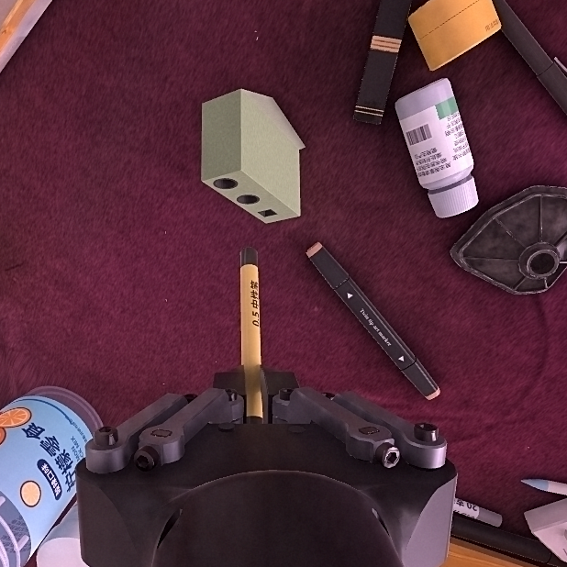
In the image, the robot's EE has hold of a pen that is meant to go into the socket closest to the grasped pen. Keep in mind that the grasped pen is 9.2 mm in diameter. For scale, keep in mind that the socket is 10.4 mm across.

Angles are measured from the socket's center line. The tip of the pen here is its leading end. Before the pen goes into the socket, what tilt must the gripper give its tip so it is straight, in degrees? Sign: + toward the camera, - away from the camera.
+20°
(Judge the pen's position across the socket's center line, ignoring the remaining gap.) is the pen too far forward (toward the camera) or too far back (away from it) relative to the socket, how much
too far forward, 5.6 mm
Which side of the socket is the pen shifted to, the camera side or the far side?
The camera side, 5.6 mm.
